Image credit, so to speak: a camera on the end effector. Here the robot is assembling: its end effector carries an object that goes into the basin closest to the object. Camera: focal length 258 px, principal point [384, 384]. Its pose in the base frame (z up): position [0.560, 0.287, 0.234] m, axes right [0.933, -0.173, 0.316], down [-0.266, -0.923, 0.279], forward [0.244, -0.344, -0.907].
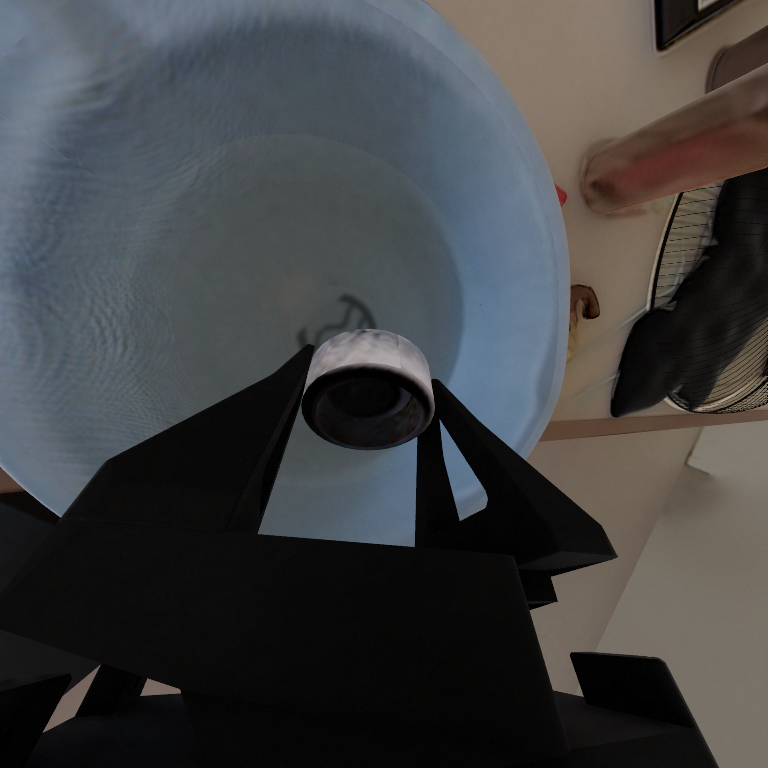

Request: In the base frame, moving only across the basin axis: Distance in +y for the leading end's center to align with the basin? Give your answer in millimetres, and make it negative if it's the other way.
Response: +10.8

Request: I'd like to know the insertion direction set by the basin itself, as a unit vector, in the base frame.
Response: [0.00, 0.00, -1.00]

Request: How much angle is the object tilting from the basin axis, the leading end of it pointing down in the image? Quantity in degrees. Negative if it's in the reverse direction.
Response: -26.2

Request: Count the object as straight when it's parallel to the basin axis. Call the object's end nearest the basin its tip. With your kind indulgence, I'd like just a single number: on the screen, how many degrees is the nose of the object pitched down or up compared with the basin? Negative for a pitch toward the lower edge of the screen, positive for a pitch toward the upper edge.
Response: +26.2°

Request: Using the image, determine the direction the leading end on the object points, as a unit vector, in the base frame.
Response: [0.33, 0.39, -0.86]

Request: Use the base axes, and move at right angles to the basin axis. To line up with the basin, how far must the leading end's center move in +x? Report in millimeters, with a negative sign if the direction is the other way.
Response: -1.5

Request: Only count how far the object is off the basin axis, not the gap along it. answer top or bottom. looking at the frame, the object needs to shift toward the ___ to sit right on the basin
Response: top

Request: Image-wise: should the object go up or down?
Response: Up

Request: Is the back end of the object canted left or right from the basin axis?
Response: Left

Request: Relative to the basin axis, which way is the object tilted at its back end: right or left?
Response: Left

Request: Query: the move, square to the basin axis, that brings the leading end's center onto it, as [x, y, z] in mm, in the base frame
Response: [-1.5, 10.8, 0.0]

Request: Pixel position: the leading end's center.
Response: [369, 381]

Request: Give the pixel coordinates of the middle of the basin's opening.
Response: [352, 352]

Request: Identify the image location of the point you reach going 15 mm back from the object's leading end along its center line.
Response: [369, 405]

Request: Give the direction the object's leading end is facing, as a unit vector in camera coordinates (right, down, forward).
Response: [-0.03, -0.69, 0.73]

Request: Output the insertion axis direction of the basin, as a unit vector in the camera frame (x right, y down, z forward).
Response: [-0.32, -0.28, 0.91]

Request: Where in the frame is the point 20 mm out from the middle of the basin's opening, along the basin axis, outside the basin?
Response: [361, 359]

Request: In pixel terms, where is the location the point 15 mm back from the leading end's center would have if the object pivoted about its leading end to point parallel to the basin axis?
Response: [379, 391]

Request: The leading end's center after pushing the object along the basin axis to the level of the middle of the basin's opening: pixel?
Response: [359, 370]

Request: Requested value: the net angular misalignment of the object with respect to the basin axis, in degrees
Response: 30.8
